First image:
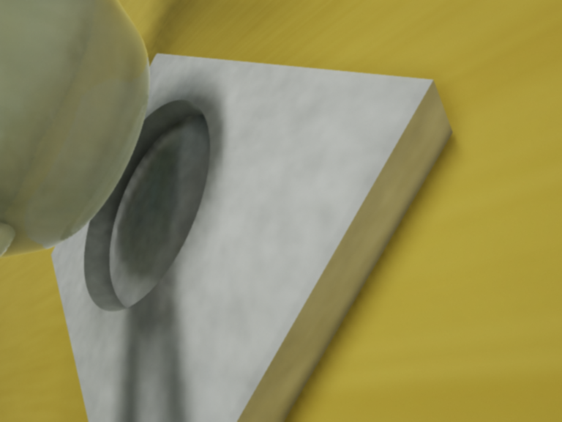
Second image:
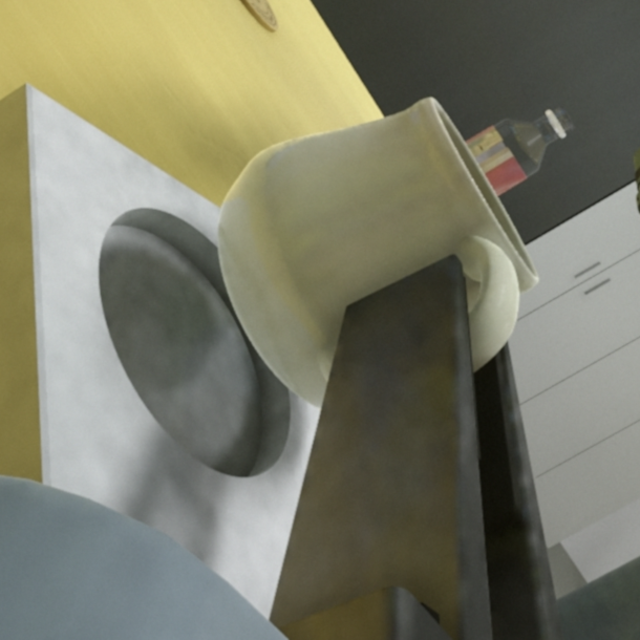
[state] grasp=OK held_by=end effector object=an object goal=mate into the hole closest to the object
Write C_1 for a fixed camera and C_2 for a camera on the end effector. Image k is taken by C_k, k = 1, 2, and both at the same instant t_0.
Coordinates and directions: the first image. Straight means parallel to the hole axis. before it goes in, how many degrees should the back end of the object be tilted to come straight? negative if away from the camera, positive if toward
-2°
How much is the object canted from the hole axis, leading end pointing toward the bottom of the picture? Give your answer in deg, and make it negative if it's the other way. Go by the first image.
-1
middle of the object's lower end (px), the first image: (97, 142)
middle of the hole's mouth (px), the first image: (137, 197)
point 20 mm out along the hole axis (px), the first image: (80, 177)
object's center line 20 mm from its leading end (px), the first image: (24, 111)
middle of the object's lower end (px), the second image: (283, 302)
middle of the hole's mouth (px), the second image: (206, 331)
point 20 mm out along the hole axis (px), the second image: (264, 297)
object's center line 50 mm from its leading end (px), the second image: (424, 222)
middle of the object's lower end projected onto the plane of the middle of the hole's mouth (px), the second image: (230, 334)
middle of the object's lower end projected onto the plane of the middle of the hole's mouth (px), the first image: (150, 166)
